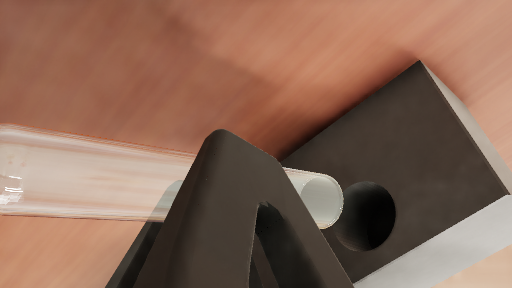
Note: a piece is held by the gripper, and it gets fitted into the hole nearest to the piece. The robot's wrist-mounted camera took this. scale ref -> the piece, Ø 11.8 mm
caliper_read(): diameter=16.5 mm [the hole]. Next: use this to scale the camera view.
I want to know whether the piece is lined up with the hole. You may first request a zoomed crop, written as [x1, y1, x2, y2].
[260, 108, 440, 288]
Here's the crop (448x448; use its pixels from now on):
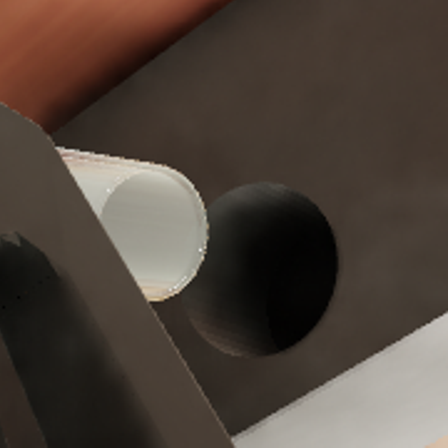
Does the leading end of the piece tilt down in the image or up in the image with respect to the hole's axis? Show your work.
Leading end at (149, 232)
10 mm back along its center line: (80, 225)
If it were straight, that would be at (83, 205)
The difference has a component of 19.1 px down in the image
At about 12.39 px/mm, that's 19.1 / 12.39 = 1.5 mm
Its rear end leans asin(1.5 / 10) = 9° that way, so its leading end points up in the image
=> up
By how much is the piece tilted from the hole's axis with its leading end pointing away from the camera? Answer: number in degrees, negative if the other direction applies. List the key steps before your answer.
Leading end at (149, 232)
10 mm back along its center line: (80, 225)
If it were straight, that would be at (83, 205)
The difference has a component of 4.0 px closer to the camera
At about 9.83 px/mm, that's 4.0 / 9.83 = 0.4 mm
Its rear end leans asin(0.4 / 10) = 2° that way, so its leading end points farther from the camera
=> +2
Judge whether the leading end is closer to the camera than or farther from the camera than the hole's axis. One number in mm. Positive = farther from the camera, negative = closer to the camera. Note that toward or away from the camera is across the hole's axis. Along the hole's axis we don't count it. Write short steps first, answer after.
Leading end at (149, 232), hole at (255, 268)
Gap along the axis ≈ 15.4 mm
Pushed straight in, it lands at (236, 267)
Its miss has a component of 17.4 px farther from the camera
Scale that way ≈ 9.37 px/mm
Offset = 17.4 / 9.37 = 1.9 mm
=> +1.9
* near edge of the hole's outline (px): (331, 299)
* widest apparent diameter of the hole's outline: 177 px
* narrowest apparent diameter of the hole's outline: 156 px
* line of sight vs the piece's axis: 34°
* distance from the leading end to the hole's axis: 1.9 mm
